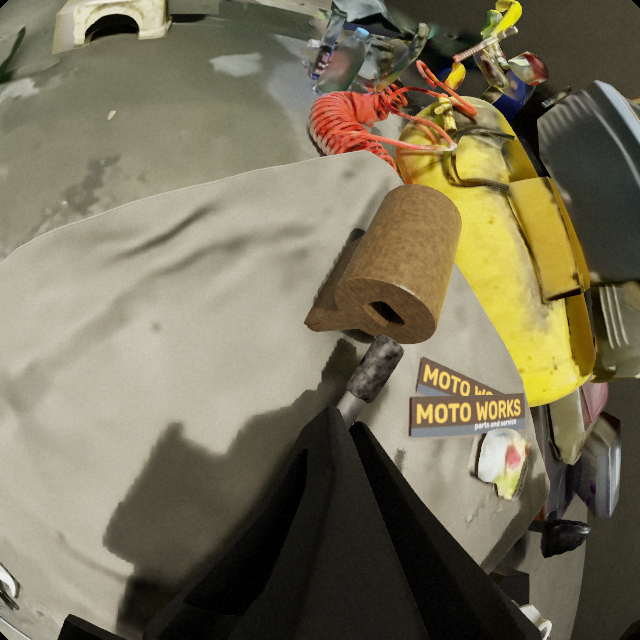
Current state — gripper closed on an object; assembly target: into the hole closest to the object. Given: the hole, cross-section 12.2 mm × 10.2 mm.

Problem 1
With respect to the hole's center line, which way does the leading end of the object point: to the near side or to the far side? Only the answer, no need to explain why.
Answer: near side

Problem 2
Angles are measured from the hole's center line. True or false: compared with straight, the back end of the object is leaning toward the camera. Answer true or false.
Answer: false

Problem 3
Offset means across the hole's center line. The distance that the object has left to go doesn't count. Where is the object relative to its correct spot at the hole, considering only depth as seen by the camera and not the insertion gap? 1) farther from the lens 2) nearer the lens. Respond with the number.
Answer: 1

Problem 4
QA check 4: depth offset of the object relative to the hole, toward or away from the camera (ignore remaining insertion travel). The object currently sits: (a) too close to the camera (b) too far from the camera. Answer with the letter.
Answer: b

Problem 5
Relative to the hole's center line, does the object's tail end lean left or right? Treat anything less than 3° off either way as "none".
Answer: left

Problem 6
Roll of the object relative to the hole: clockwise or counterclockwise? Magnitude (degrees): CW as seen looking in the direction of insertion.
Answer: clockwise, 2°
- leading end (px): (393, 340)
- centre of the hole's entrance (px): (383, 315)
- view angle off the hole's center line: 60°
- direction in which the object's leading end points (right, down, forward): [0.55, -0.84, 0.05]
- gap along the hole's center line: 6 mm
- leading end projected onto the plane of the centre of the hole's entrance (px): (399, 325)
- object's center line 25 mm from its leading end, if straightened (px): (361, 417)
